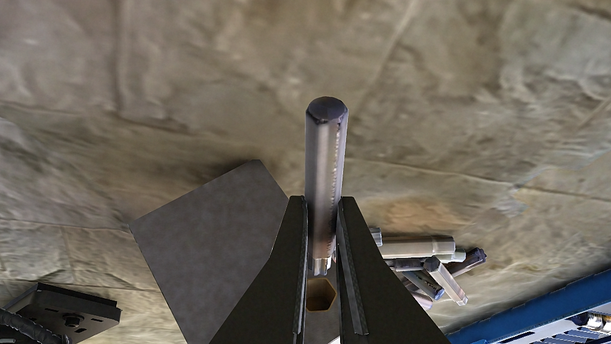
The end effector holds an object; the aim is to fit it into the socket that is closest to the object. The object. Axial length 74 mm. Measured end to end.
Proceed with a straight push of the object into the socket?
Not yet. Tilt the object's tail end 9° nearer to the camera, pivoting on its leading end. Then push it straight in.
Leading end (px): [319, 267]
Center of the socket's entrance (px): [317, 294]
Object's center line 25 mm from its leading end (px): [321, 225]
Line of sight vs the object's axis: 32°
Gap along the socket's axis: 28 mm
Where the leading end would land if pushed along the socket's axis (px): [318, 295]
